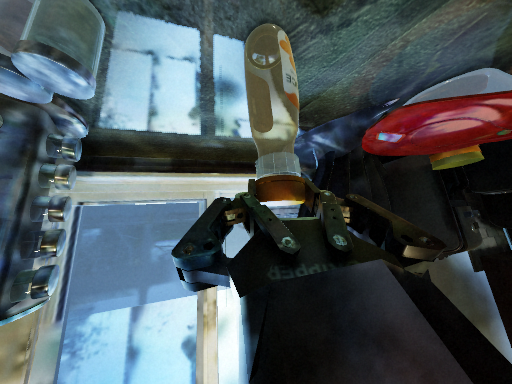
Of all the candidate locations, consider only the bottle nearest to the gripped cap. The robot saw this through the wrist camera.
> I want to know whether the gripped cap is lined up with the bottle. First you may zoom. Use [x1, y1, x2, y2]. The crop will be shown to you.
[230, 140, 330, 240]
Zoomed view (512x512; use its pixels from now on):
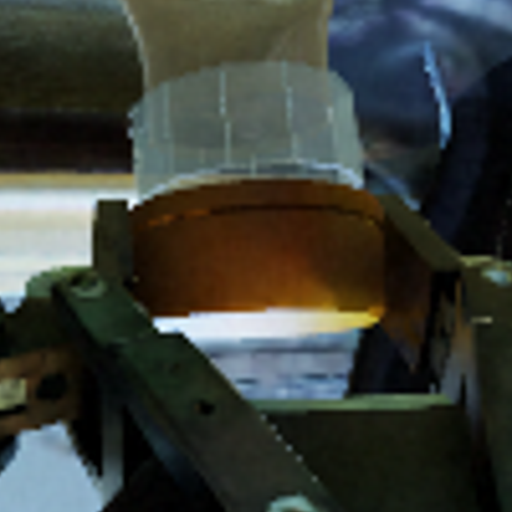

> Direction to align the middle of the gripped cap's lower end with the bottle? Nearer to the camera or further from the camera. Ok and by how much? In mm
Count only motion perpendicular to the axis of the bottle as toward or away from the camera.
Unclear from this view: somewhere between 12.0 mm nearer and 5.0 mm further. A closer look or another angle would help.

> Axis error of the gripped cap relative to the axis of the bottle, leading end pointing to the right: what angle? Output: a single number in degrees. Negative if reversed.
3

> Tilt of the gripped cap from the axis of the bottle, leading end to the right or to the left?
Right
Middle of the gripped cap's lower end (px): [247, 216]
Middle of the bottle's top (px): [246, 199]
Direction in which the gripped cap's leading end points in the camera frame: [-0.02, -0.98, 0.20]
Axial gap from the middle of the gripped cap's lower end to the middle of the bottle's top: 3.6 mm
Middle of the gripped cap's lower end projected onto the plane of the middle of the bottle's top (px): [246, 199]
